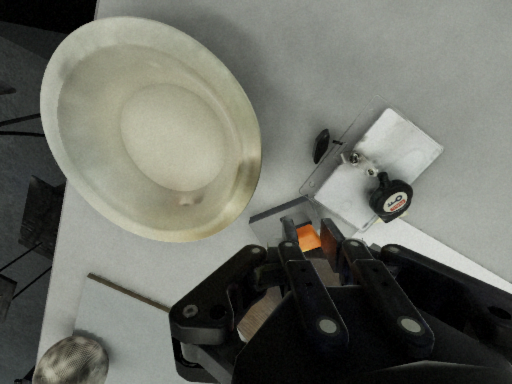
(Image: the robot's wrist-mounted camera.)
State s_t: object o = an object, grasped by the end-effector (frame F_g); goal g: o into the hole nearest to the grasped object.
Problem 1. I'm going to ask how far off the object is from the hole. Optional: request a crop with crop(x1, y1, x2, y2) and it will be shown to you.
crop(250, 190, 350, 290)
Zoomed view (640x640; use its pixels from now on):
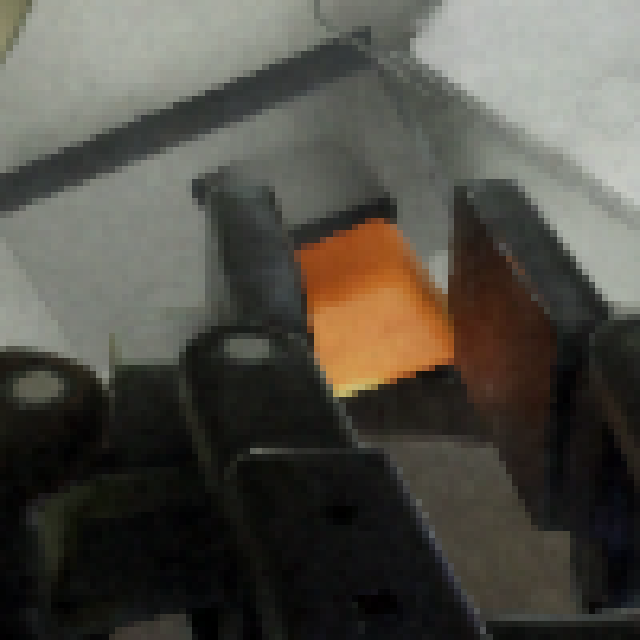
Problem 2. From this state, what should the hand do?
Shift the object 5.2 mm left and 0.5 mm to the far side. Then guide it straight in.
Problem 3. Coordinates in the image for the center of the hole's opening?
[293, 201]
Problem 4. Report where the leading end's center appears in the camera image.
[341, 283]
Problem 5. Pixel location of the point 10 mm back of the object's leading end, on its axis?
[349, 335]
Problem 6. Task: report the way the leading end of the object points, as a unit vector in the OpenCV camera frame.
[0.09, -0.45, 0.89]
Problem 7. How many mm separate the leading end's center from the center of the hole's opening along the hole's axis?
19.9 mm
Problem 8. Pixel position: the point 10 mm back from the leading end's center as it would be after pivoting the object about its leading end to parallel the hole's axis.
[346, 334]
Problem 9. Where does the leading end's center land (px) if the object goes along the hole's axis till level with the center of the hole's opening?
[331, 195]
